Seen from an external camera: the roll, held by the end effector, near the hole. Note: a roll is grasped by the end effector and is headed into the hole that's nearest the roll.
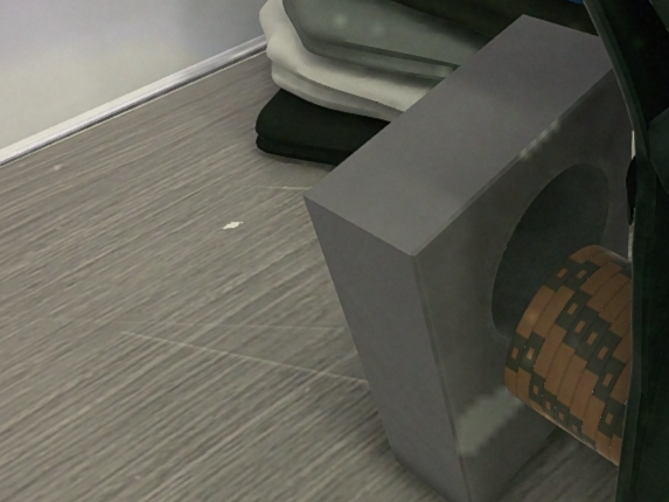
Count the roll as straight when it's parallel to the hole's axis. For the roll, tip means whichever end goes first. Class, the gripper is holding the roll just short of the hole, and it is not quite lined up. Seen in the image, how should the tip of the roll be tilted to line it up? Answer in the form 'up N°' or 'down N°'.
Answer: down 2°
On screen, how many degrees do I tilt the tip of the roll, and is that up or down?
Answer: 2°, down
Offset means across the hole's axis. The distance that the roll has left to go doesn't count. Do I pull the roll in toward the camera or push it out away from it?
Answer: Pull it in toward the camera, 9 mm.
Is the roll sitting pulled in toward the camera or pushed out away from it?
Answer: Pushed out away from the camera, 9 mm.
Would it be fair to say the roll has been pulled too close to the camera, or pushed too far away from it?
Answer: pushed
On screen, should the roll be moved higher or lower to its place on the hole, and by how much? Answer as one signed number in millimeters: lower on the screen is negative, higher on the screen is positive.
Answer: +13 mm
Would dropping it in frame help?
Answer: No
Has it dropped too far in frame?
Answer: Yes
